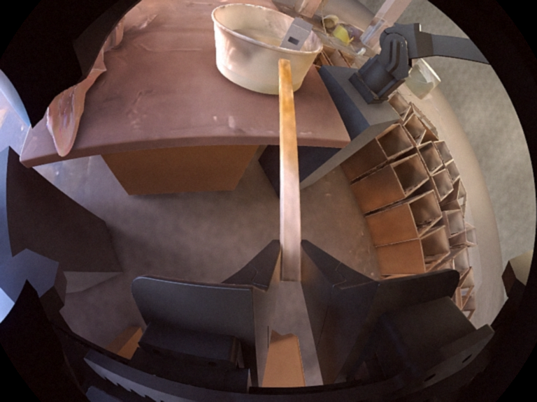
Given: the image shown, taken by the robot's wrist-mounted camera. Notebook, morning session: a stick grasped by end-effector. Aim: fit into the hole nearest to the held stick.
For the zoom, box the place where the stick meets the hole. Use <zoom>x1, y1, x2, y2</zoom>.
<zoom>240, 20, 340, 120</zoom>
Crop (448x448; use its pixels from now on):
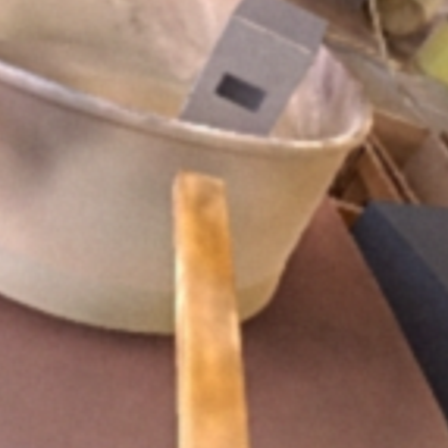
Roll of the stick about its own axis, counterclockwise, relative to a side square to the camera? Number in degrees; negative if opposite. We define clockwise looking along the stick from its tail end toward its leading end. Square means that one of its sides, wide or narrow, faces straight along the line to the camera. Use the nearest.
-22.5
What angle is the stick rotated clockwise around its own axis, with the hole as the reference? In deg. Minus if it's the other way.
-3.7
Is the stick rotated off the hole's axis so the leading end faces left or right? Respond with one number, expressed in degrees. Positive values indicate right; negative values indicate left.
-13.0
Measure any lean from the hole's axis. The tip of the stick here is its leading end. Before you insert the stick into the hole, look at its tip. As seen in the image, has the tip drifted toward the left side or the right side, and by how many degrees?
The left side, 13.0 degrees
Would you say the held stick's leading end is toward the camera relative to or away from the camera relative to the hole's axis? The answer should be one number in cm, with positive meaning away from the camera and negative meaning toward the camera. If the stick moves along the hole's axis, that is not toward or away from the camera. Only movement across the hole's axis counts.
0.00
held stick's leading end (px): (199, 182)
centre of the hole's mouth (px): (240, 92)
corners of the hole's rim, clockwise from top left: (224, 71), (268, 92), (256, 113), (212, 93)
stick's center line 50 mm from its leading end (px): (207, 322)
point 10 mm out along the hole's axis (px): (234, 105)
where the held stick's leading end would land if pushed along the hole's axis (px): (241, 93)
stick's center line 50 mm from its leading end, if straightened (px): (143, 305)
